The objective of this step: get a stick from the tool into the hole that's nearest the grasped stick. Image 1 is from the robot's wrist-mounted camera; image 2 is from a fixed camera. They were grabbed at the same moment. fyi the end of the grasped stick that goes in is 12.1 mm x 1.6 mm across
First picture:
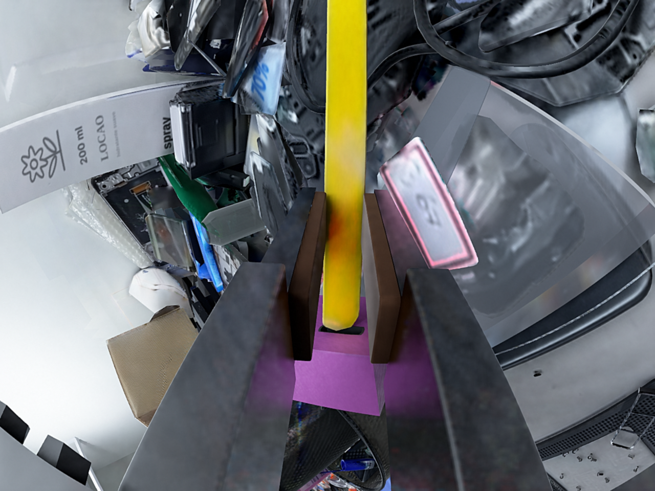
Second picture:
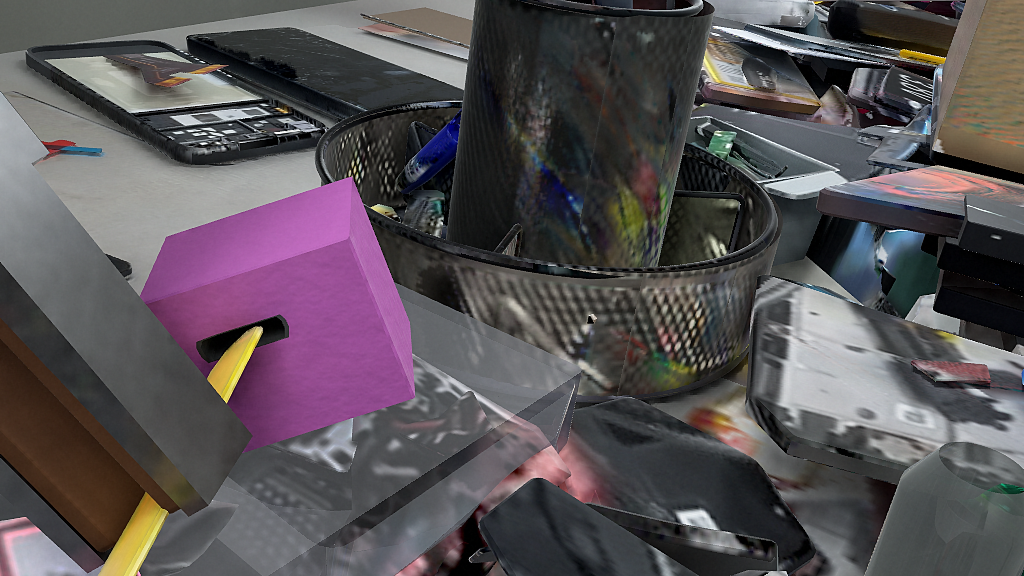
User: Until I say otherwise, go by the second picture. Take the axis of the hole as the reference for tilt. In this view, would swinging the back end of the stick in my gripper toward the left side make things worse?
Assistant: Yes
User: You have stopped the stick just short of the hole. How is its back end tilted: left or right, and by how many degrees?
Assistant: Left, 10°
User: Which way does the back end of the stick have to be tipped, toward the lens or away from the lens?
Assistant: Toward the lens
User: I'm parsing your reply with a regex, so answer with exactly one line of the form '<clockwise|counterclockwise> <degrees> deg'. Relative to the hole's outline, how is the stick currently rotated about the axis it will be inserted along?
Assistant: counterclockwise 26 deg
